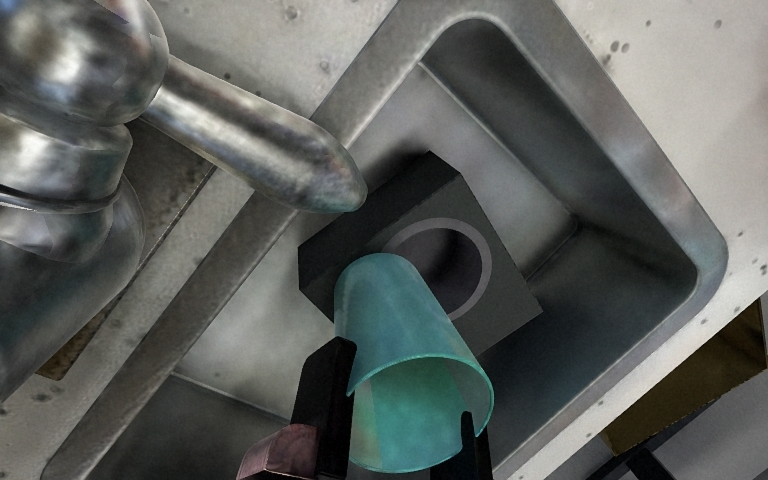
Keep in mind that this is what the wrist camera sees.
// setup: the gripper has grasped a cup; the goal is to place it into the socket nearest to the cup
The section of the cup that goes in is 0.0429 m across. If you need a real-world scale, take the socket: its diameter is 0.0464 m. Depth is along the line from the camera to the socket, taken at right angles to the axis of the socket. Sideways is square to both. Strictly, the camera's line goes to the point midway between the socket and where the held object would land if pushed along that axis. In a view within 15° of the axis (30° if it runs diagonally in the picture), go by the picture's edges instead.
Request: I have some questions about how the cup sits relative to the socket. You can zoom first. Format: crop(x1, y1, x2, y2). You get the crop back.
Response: crop(170, 100, 550, 480)
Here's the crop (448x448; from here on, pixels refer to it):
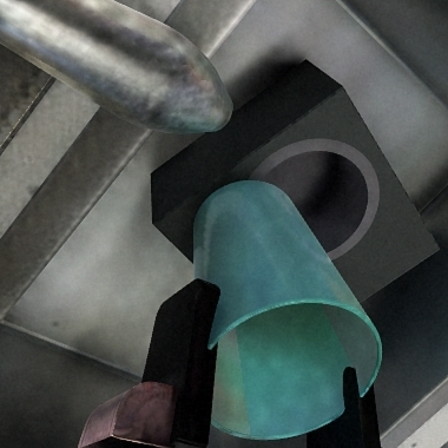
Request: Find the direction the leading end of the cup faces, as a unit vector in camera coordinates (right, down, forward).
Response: [-0.19, -0.44, 0.88]
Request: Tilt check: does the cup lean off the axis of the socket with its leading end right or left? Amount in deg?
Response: 1 deg right
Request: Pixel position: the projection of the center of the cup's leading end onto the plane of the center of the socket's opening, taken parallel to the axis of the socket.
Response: (245,224)
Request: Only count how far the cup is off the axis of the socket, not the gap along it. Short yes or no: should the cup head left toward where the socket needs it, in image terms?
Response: No
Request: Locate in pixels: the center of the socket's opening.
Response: (310,207)
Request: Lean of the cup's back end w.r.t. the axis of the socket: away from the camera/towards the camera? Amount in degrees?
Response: 1 deg away
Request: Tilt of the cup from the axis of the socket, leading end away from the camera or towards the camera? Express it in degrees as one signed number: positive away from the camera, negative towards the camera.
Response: -1
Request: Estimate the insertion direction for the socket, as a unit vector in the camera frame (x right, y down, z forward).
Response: [-0.21, -0.42, 0.88]
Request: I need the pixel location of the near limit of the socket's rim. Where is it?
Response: (288,157)
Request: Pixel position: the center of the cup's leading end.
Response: (245,225)
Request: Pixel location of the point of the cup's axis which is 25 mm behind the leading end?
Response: (259,268)
